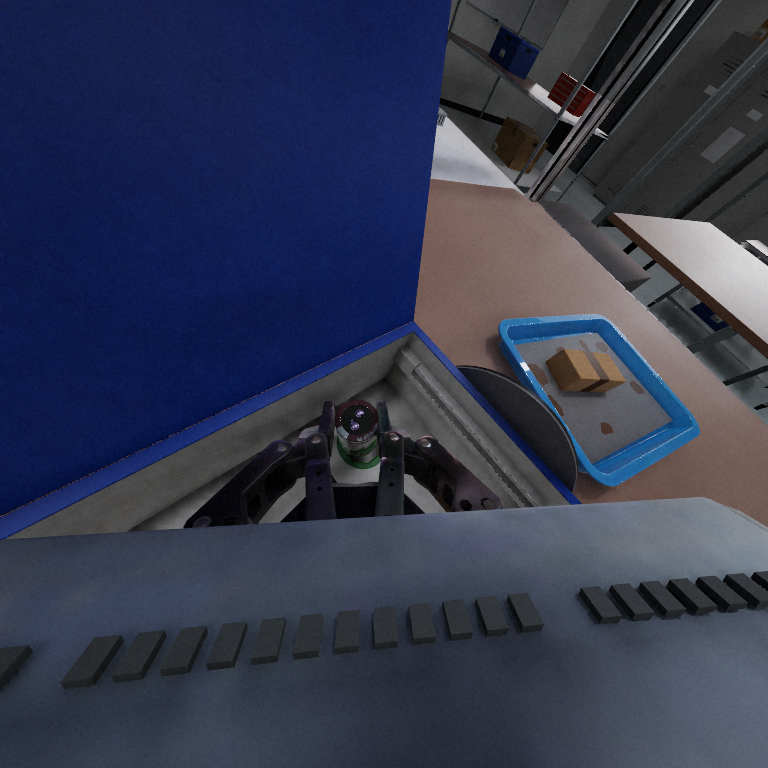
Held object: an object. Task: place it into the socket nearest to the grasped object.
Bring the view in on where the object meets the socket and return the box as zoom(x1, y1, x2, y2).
zoom(320, 370, 430, 480)
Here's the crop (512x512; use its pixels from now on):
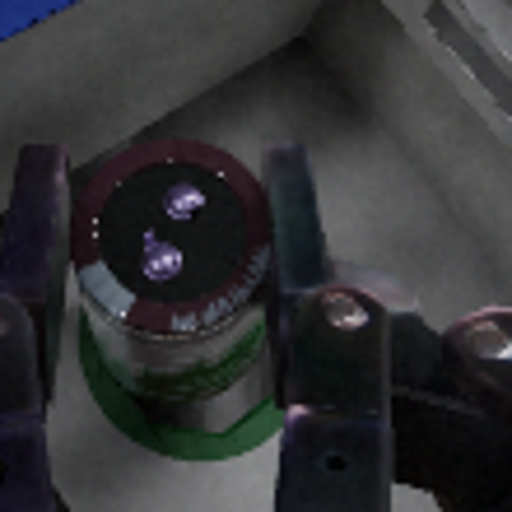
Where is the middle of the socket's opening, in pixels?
x=196, y=339
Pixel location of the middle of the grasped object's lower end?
x=180, y=321
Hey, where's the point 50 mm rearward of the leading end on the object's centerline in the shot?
x=171, y=220
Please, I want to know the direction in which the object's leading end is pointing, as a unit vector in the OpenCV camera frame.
[-0.06, 0.47, 0.88]
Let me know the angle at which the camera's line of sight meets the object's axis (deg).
17 degrees
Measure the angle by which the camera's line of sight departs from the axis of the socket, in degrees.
23 degrees
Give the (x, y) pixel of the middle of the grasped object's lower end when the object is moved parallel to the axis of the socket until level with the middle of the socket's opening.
x=172, y=332
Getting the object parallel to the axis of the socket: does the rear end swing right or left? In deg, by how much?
right, 15 degrees
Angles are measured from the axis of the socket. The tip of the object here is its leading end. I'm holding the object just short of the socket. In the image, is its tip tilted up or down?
Up
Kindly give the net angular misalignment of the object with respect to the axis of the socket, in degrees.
16 degrees
